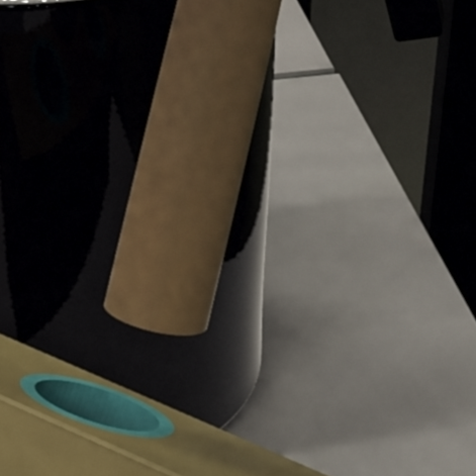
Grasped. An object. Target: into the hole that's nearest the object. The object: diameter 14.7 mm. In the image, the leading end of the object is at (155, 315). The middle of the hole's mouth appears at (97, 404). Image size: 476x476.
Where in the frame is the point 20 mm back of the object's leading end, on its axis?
(188, 177)
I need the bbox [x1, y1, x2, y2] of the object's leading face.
[103, 296, 207, 335]
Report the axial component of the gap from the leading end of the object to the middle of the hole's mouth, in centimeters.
1.55
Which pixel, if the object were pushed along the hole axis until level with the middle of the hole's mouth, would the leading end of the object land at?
(121, 417)
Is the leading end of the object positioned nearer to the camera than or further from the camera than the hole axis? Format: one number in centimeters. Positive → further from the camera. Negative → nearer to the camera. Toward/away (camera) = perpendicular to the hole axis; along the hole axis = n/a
-0.25
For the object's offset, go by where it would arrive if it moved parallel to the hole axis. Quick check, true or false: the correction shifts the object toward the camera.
False
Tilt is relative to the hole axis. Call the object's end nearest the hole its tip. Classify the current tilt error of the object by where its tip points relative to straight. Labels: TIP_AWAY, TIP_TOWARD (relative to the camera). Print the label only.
TIP_AWAY
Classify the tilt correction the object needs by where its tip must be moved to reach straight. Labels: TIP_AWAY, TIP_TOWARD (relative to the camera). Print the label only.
TIP_TOWARD
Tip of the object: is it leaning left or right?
Right.
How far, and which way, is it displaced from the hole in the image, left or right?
3.9 mm right
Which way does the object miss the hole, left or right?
right
